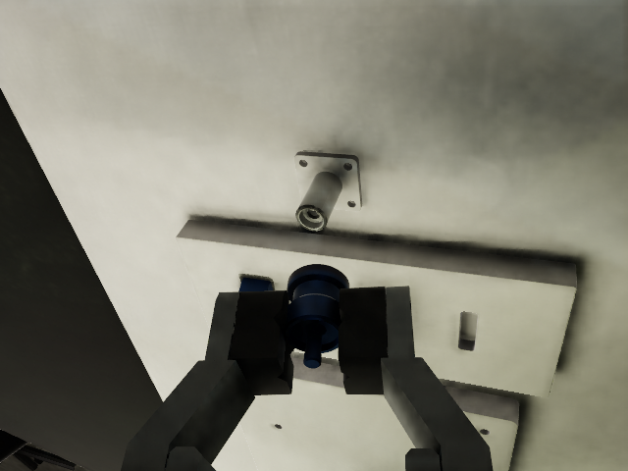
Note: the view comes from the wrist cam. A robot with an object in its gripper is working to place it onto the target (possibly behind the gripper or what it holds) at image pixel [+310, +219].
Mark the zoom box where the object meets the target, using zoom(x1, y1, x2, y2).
zoom(170, 170, 450, 450)
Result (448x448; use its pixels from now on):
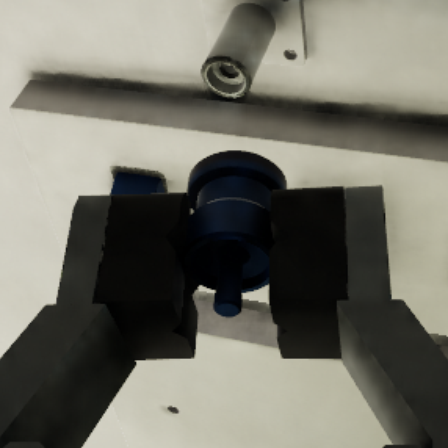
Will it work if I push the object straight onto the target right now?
No. Tilt the object's tail end 13° left and 4° to the far side, pivoting on its leading end. Shift the object 8.2 mm left. Then slide it straight on.
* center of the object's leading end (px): [237, 183]
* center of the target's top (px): [225, 78]
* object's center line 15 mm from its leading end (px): [230, 266]
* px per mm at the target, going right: 6.3
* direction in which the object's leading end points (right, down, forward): [0.07, -0.67, 0.74]
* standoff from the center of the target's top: 18.5 mm
